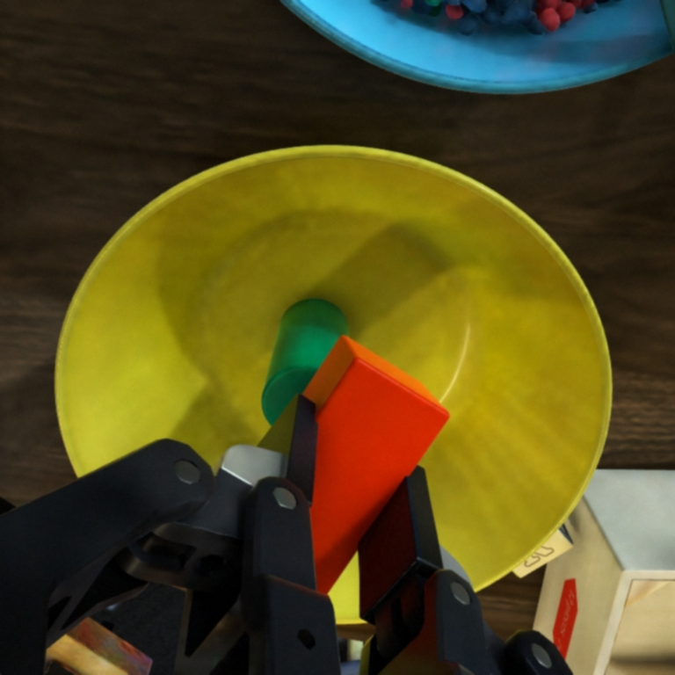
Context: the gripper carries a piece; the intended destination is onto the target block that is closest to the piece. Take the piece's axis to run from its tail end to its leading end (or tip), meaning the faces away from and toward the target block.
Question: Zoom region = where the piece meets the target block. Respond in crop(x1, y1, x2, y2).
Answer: crop(130, 210, 450, 530)
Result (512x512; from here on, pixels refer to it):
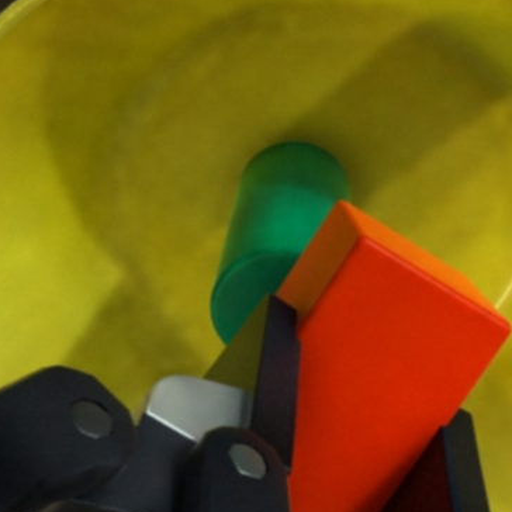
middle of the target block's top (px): (281, 312)
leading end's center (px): (314, 370)
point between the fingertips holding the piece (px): (338, 393)
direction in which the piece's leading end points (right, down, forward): [-0.12, -0.21, 0.97]
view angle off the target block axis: 32°
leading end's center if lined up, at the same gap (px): (276, 357)
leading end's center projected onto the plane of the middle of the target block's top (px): (316, 325)
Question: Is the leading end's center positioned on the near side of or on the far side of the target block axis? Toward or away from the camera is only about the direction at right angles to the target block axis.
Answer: far side
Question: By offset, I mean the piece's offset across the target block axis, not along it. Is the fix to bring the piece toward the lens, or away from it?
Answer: Toward the lens, 2.2 mm.
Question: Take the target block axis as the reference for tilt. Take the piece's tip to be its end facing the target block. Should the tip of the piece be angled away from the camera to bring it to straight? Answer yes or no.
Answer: no
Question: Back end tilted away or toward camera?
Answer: toward
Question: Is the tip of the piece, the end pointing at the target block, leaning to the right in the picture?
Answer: No
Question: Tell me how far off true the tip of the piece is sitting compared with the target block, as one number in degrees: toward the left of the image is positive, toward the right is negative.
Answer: 7°
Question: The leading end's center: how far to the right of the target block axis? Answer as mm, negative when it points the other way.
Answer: 7.1
